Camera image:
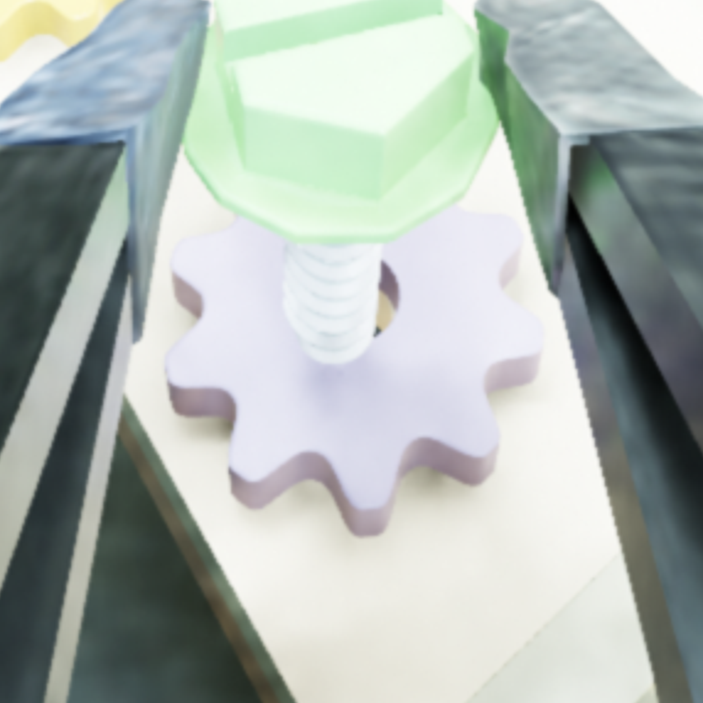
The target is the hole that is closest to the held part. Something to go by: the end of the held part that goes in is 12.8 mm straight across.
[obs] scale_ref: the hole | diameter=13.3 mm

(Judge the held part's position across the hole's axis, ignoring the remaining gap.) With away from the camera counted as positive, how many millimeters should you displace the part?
9 mm

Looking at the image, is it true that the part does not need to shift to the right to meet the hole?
No

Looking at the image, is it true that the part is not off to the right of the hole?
Yes

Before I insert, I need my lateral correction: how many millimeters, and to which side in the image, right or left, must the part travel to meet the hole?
2 mm, right
